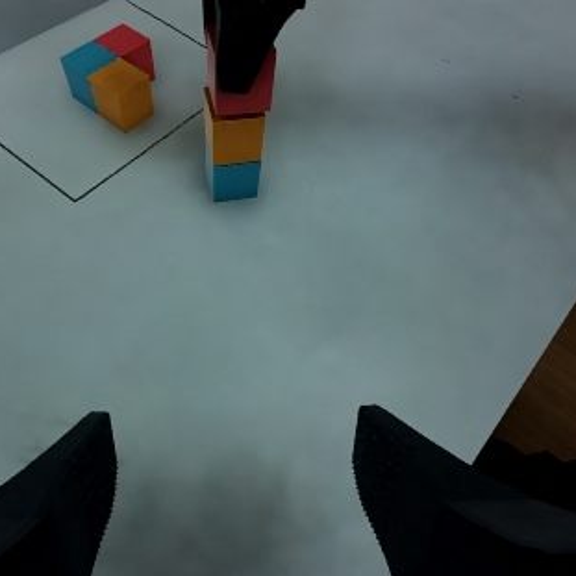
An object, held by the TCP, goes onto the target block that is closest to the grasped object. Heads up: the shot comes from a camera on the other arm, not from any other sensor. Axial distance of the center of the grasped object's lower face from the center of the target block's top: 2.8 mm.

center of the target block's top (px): (234, 101)
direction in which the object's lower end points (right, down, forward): [-0.01, 0.49, 0.87]
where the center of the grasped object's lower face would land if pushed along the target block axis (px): (238, 101)

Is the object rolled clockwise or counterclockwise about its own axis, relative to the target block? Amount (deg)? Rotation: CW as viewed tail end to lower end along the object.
1° clockwise

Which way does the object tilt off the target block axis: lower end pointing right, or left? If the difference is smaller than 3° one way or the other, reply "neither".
neither

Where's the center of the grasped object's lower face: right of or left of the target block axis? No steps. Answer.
right

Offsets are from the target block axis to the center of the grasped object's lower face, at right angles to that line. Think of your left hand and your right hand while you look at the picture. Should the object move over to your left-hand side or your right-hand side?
It should move over to the left-hand side.

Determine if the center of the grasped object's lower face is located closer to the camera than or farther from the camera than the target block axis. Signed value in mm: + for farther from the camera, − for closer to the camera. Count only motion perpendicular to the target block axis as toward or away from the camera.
0.6
